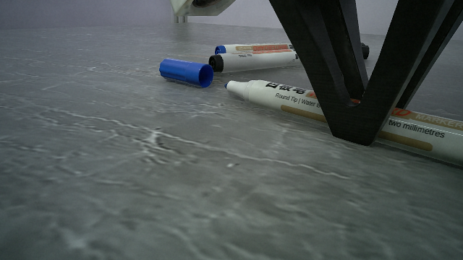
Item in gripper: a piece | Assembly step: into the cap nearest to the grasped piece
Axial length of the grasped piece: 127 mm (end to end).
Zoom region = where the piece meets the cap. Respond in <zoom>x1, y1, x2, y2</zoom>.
<zoom>150, 20, 270, 140</zoom>
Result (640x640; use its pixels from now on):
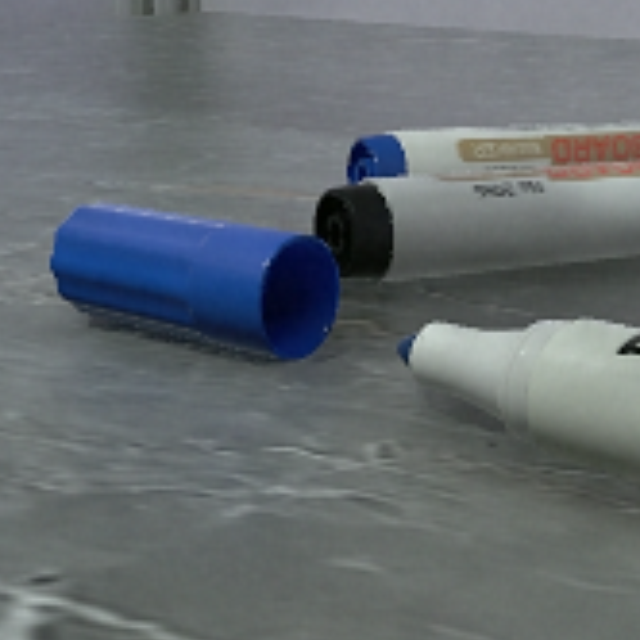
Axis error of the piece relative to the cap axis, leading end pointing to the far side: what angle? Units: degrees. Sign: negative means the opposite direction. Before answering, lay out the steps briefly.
If it were straight, the piece would be seen about 54° from end-on
It's seen about 46° from end-on
Its rear end leans 54 - 46 = 8° to the near side, so its leading end points to the far side
Answer: 8
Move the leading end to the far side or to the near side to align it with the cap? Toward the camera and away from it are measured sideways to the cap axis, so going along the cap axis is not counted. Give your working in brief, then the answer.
Leading end at (399, 347), cap at (300, 298)
Gap along the axis ≈ 17.3 mm
Pushed straight in, it lands at (275, 321)
Its miss has a component of 20.3 px to the near side
Scale that way ≈ 5.88 px/mm
Offset = 20.3 / 5.88 = 3.5 mm
Answer: far side
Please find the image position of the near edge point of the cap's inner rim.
(264, 290)
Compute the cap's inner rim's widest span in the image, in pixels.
112
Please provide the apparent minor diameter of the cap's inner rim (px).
71
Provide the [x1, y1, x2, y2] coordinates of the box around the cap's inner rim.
[263, 243, 335, 352]
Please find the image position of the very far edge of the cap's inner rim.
(334, 305)
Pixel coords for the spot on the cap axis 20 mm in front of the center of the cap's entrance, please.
(445, 326)
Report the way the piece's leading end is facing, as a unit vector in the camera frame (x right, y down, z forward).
[-0.71, -0.27, 0.65]
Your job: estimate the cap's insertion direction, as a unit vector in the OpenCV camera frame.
[-0.80, -0.24, 0.54]
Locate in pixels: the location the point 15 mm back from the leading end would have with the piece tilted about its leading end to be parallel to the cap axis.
(519, 371)
